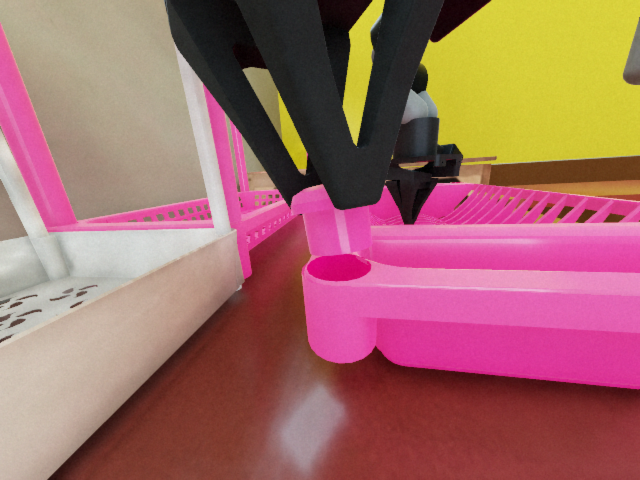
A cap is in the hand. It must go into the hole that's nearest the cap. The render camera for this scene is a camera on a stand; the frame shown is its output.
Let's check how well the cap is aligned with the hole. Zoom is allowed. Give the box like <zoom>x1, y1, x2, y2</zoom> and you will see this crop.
<zoom>260, 200, 390, 330</zoom>
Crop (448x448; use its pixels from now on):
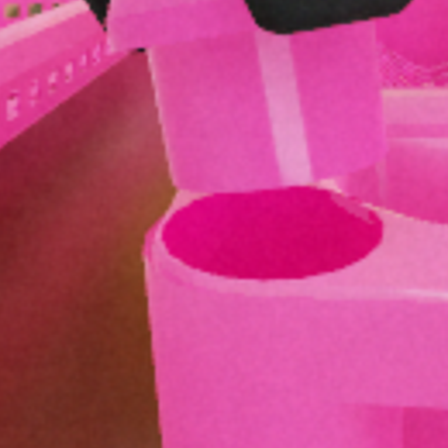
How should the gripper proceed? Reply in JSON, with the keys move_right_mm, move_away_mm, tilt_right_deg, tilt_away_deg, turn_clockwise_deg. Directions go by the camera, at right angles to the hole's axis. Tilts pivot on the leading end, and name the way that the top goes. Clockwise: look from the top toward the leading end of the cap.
{"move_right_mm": -1.0, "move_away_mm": 1.8, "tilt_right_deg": 7, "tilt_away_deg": -9, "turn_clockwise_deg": 0}
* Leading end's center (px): [278, 164]
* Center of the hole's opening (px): [271, 227]
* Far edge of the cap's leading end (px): [279, 147]
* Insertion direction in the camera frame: [0.06, 0.95, 0.29]
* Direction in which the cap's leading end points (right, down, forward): [0.16, 0.98, 0.14]
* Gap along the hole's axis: 8 mm
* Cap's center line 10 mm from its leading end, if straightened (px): [275, 69]
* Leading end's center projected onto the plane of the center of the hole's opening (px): [280, 234]
